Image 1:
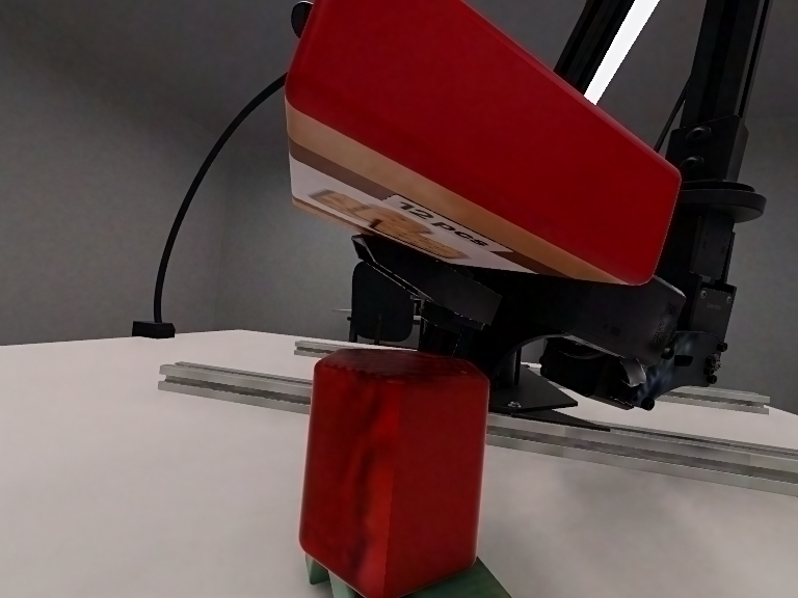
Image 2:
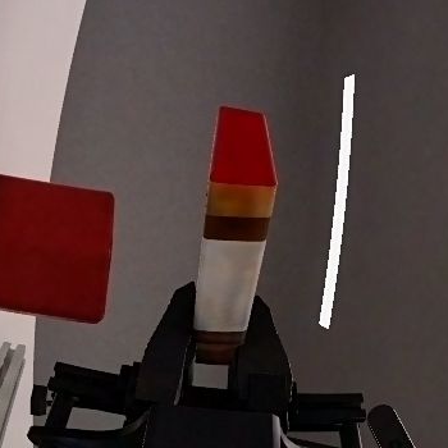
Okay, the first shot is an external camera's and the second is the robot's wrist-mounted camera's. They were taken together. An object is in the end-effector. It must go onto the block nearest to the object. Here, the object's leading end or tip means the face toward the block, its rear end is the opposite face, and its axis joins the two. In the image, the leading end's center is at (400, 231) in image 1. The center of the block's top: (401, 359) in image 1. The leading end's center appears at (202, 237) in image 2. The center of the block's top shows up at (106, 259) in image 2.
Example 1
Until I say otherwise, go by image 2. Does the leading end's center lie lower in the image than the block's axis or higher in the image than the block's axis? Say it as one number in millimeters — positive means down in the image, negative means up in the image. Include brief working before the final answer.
Leading end at (202, 237), block at (106, 259)
Gap along the axis ≈ 30.0 mm
Pushed straight on, it lands at (110, 226)
Its miss has a component of 33.2 px up in the image
Scale that way ≈ 3.17 px/mm
Offset = 33.2 / 3.17 = 10.5 mm
So: -10.5
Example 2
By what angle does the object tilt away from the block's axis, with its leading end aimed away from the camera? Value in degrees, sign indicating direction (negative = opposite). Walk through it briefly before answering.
Leading end at (202, 237)
10 mm back along its center line: (232, 240)
If it were straight, that would be at (230, 239)
The difference has a component of 2.9 px towards the camera
At about 1.03 px/mm, that's 2.9 / 1.03 = 2.8 mm
Its rear end leans asin(2.8 / 10) = 16° that way, so its leading end points away from the camera
So: +16
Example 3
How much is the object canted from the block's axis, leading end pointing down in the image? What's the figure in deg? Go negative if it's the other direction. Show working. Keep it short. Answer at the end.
Leading end at (202, 237)
10 mm back along its center line: (232, 240)
If it were straight, that would be at (230, 239)
The difference has a component of 0.7 px down in the image
At about 2.99 px/mm, that's 0.7 / 2.99 = 0.2 mm
Its rear end leans asin(0.2 / 10) = 1° that way, so its leading end points up in the image
So: -1
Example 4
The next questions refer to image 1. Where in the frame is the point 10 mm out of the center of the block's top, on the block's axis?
(404, 320)
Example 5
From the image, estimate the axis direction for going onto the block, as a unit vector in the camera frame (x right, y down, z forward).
[-0.09, 1.00, -0.03]
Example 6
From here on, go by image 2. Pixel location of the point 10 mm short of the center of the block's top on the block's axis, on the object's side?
(138, 262)
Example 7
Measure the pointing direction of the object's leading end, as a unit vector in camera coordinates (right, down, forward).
[-0.99, -0.11, 0.00]
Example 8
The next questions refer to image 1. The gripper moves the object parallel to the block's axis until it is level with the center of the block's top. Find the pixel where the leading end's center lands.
(388, 366)
